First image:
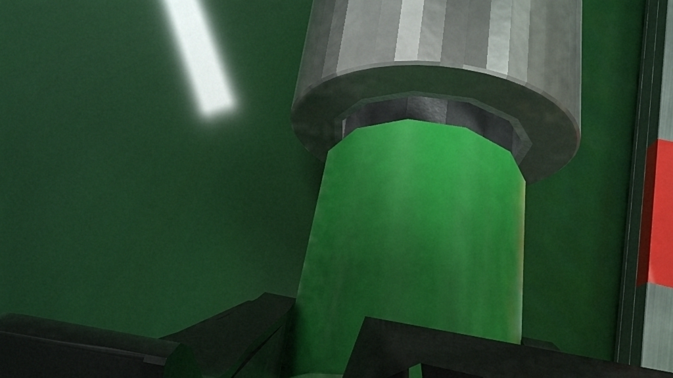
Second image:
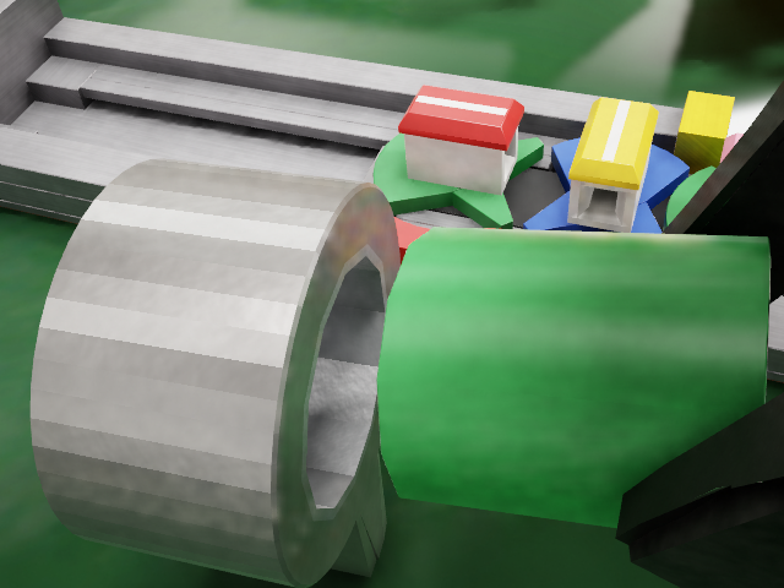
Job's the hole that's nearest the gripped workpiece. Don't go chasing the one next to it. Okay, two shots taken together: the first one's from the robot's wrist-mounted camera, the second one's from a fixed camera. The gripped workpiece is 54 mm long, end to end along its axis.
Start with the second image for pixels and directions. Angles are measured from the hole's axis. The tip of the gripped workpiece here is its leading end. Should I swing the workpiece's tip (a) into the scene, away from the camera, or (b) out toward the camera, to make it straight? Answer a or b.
b
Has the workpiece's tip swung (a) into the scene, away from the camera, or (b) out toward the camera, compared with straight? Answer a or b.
a
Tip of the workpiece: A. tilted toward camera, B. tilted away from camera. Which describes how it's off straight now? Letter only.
B
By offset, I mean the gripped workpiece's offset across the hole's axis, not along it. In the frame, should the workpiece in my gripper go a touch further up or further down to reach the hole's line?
down
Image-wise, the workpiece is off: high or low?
High
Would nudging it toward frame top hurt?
Yes
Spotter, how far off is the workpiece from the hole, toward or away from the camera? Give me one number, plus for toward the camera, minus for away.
+10.7 mm
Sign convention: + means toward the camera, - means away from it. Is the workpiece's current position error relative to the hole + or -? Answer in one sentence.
The error is +.
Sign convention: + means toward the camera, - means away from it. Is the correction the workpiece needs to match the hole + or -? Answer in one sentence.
The correction is -.
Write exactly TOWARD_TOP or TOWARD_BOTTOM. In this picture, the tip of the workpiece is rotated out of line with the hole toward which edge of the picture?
TOWARD_BOTTOM
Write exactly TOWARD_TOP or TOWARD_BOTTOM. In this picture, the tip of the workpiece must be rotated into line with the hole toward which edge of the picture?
TOWARD_TOP
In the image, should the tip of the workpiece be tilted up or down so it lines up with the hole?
up
